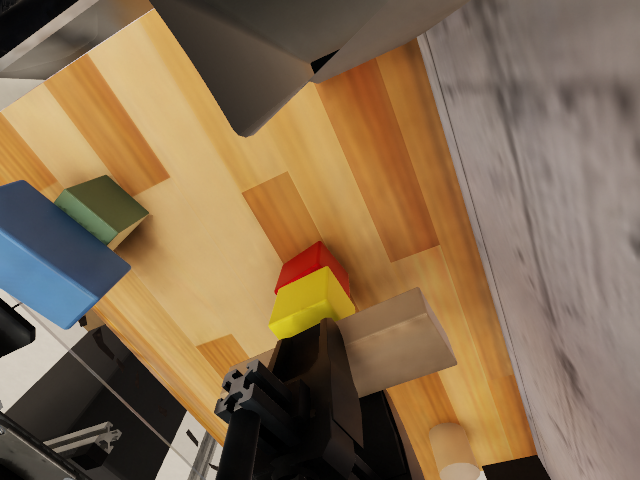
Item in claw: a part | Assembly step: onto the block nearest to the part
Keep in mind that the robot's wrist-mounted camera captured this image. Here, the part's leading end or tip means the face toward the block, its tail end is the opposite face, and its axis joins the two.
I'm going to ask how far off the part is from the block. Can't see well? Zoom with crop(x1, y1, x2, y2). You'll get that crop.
crop(170, 140, 510, 480)
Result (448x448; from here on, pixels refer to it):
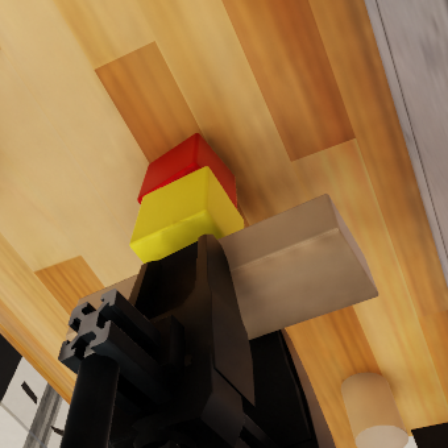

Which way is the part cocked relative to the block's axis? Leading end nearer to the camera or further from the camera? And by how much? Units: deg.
nearer, 4°

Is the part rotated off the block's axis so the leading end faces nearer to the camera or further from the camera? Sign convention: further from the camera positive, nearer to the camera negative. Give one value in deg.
-4

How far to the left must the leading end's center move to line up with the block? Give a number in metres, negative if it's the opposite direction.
0.0085

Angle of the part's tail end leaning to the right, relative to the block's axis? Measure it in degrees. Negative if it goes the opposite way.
1

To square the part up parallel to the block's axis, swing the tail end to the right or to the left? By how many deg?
left, 1°
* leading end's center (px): (213, 278)
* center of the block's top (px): (188, 260)
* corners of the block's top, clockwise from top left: (126, 246), (205, 210), (250, 273), (174, 304)
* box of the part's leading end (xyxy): [77, 191, 365, 343]
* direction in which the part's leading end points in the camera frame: [0.03, -0.50, 0.86]
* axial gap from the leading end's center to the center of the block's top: 0.0056 m
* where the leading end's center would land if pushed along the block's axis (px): (214, 265)
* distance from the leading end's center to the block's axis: 0.0087 m
